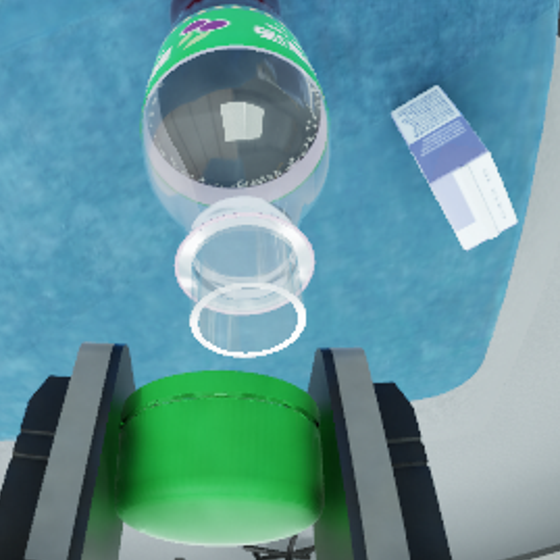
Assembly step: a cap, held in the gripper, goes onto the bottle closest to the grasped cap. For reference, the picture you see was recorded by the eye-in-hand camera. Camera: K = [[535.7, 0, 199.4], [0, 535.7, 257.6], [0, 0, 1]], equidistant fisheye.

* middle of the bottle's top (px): (248, 322)
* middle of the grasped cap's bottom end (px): (220, 420)
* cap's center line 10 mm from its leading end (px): (219, 480)
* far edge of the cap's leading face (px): (223, 457)
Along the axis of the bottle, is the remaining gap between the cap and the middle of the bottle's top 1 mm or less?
no
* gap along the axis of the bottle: 32.2 mm
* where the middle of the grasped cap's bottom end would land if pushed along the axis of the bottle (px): (219, 275)
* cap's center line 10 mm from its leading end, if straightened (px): (220, 479)
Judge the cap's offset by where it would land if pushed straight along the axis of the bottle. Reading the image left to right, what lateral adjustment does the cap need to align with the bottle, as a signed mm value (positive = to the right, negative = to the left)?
+5.6 mm
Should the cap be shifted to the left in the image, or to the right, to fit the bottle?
It should be shifted to the right.
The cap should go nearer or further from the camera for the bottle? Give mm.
Further, 14.7 mm.
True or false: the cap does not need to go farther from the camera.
False
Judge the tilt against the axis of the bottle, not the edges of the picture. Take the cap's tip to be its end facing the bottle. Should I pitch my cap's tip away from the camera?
Yes.
